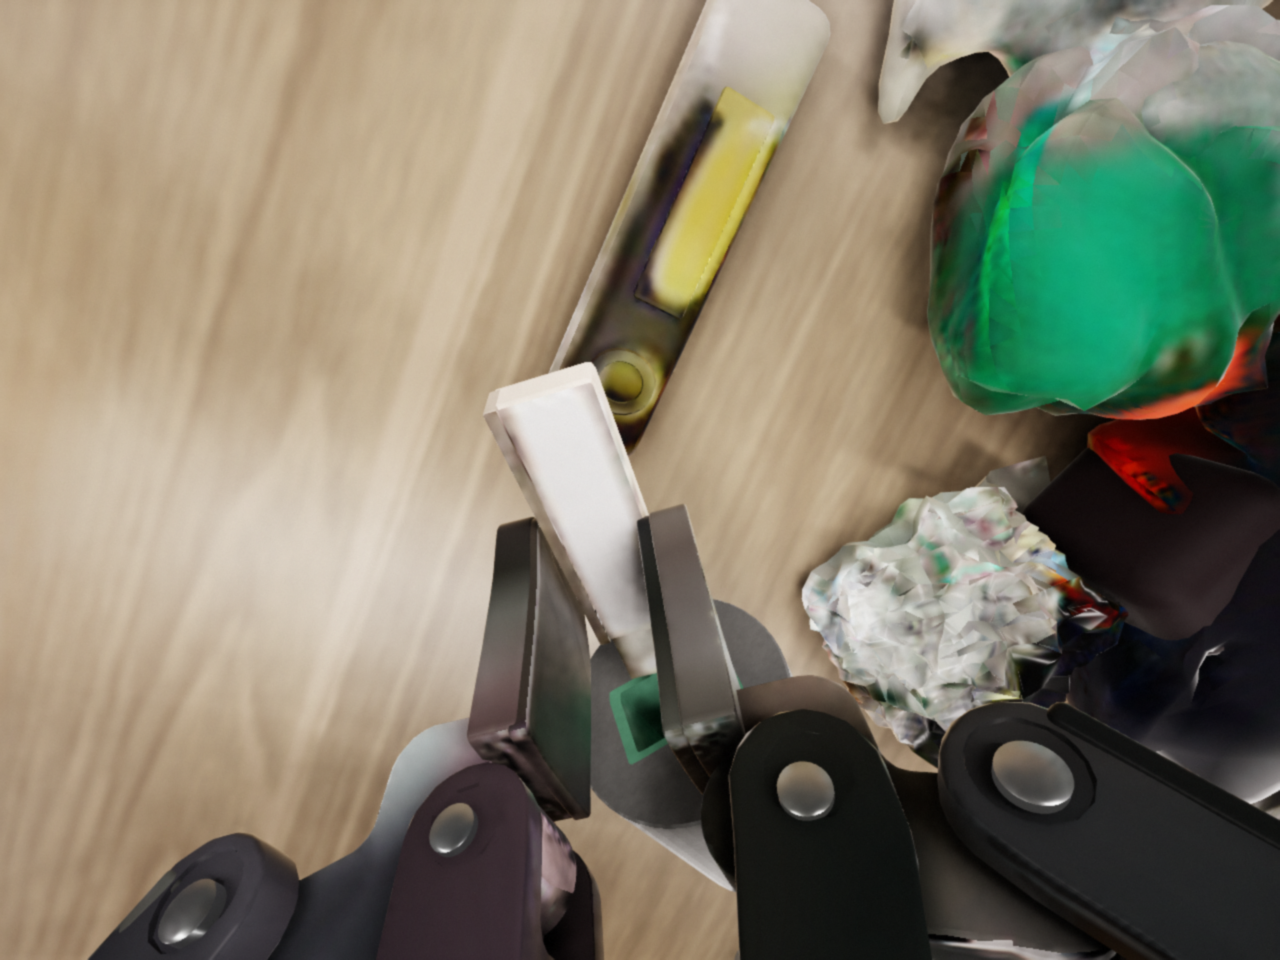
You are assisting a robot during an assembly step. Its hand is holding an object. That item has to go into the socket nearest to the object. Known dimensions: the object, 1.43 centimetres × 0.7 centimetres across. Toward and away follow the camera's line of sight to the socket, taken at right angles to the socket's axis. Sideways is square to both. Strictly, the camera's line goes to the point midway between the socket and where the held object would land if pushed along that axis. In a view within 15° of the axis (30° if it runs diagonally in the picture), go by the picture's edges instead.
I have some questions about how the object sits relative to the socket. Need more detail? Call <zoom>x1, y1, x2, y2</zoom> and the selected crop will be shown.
<zoom>410, 490, 880, 960</zoom>
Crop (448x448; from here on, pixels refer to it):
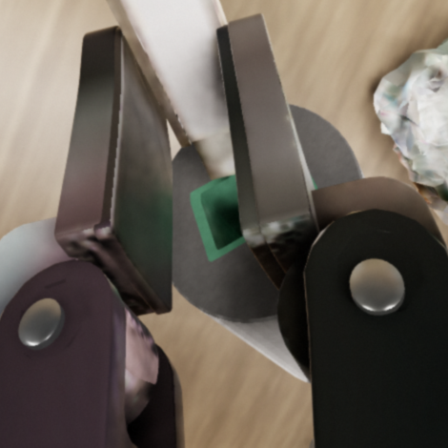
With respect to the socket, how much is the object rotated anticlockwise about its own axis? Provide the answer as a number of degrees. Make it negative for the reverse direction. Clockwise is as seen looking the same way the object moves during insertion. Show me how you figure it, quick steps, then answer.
Across its leading end, its midline runs from [210, 171] to [267, 157]
Matched to the socket, that would run from [211, 176] to [266, 152]
So it's rolled about 12° clockwise
=> -12
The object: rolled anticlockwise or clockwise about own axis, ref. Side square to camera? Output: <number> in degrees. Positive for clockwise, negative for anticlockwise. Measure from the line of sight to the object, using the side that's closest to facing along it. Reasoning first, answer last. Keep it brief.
Across its leading end, its midline runs from [210, 171] to [267, 157]
Square to the camera, that would run from [211, 176] to [265, 151]
So it's rolled about 13° clockwise
=> 13
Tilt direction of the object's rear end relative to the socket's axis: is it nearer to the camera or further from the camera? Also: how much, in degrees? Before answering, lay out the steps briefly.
Leading end at [238, 164]
30 mm back along its center line: [190, 51]
If it were straight, that would be at [172, 77]
The difference has a component of 11.1 px further from the camera
At about 4.56 px/mm, that's 11.1 / 4.56 = 2.4 mm
Its rear end leans asin(2.4 / 30) = 5° that way, so its leading end points nearer to the camera
=> 5 deg further
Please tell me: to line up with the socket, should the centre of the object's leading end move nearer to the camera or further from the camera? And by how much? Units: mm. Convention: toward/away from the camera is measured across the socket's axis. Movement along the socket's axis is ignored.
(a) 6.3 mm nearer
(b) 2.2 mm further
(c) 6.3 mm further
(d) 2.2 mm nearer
a
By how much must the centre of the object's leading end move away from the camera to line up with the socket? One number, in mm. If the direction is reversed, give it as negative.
-6.3
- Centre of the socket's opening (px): [252, 196]
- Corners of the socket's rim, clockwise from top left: [198, 194], [284, 147], [311, 199], [217, 250]
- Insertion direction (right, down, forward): [0.37, 0.65, 0.66]
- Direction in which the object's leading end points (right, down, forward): [0.28, 0.78, 0.57]
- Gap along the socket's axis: 1.2 mm
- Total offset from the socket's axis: 6.6 mm
